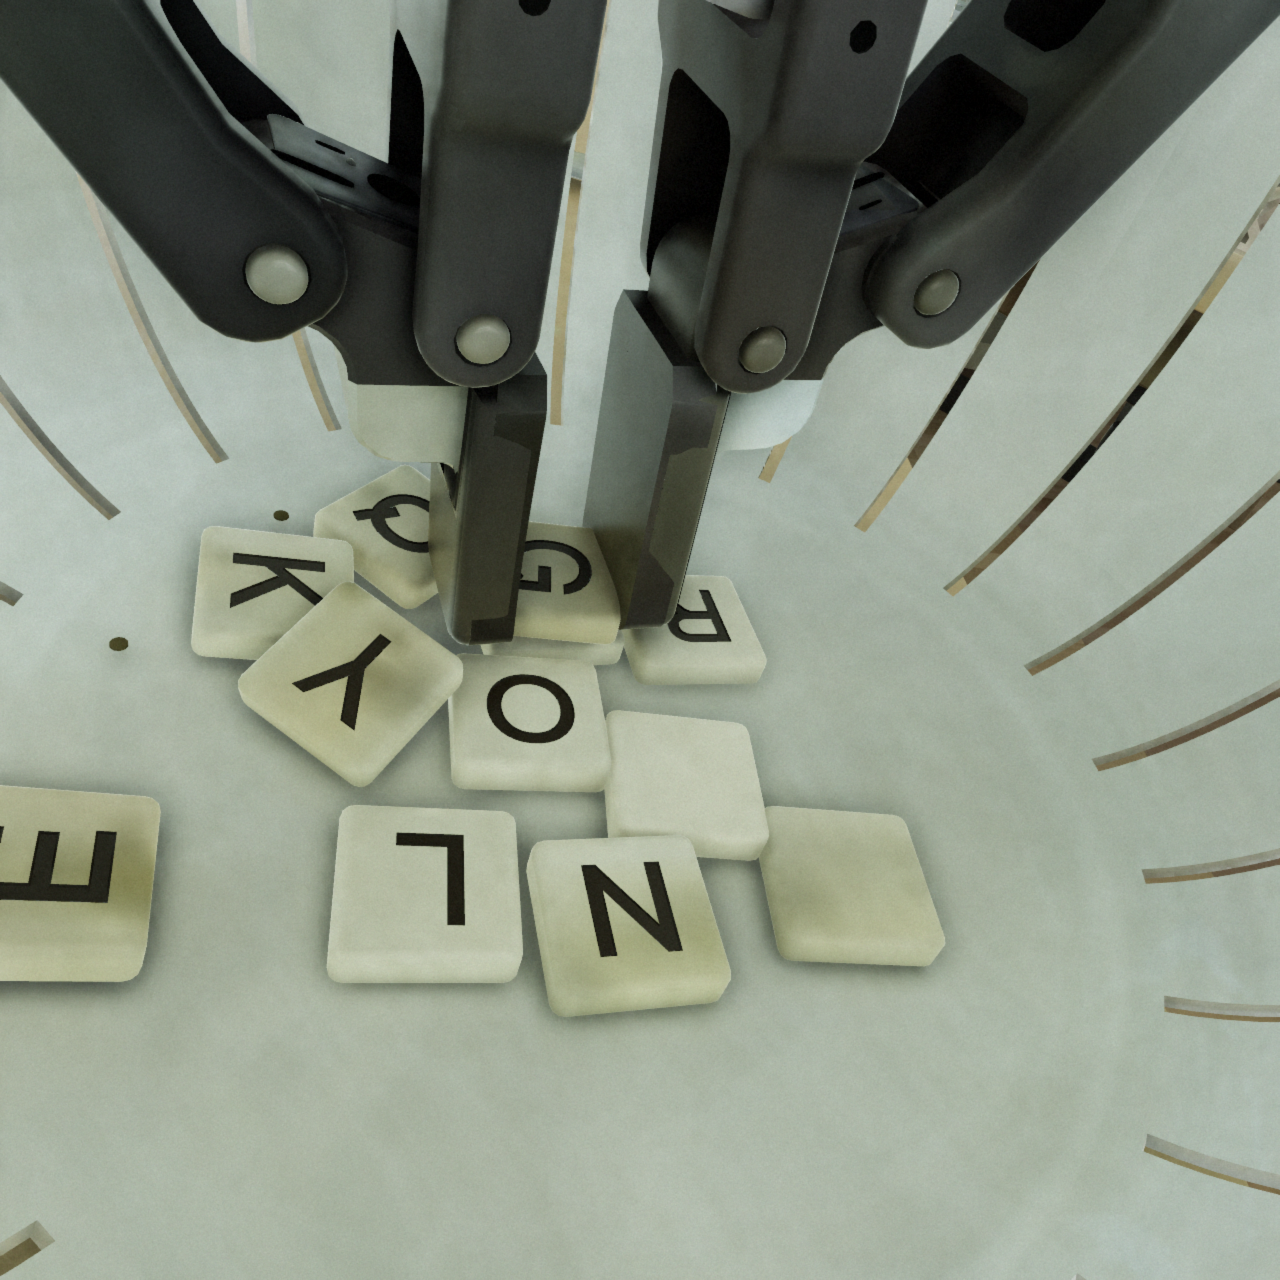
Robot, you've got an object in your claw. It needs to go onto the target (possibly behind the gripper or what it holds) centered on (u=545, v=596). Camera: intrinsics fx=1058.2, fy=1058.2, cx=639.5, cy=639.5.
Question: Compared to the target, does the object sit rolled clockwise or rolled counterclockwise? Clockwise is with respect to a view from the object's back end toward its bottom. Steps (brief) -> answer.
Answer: Across its bottom, its midline runs from (475, 584) to (613, 598)
Matched to the target, that would run from (476, 596) to (610, 586)
So it's rolled about 15° clockwise
So: clockwise
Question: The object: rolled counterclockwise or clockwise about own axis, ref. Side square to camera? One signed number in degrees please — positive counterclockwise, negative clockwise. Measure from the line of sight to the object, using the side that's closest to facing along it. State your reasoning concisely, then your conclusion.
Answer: Across its bottom, its midline runs from (475, 584) to (613, 598)
Square to the camera, that would run from (476, 579) to (613, 603)
So it's rolled about 6° counterclockwise
So: 6
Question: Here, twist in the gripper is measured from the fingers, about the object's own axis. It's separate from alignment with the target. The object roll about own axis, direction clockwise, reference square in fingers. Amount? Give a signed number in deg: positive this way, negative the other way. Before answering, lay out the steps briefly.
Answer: Across its bottom, its midline runs from (475, 584) to (613, 598)
Square in the fingers, that would run from (476, 595) to (611, 587)
So it's rolled about 13° clockwise
So: 13
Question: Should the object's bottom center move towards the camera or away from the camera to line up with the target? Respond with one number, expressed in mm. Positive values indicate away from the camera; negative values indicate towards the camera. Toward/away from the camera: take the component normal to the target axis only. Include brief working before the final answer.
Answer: Bottom at (545, 591), target at (545, 596)
Gap along the axis ≈ 1.3 mm
Pushed straight on, it lands at (543, 598)
Its miss has a component of 2.4 px towards the camera
Scale that way ≈ 4.72 px/mm
Offset = 2.4 / 4.72 = 0.5 mm
So: 0.5
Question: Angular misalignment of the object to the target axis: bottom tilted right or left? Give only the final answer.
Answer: right
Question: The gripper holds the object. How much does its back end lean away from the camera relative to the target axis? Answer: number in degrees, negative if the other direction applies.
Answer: -3
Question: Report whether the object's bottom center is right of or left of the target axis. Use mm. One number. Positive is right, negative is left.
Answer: -0.2
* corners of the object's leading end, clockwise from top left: (479, 538), (611, 553), (616, 648), (471, 634)
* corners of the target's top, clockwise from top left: (463, 553), (591, 551), (630, 641), (492, 648)
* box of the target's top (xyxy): [463, 551, 630, 648]
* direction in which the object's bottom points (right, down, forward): [-0.19, 0.69, 0.70]
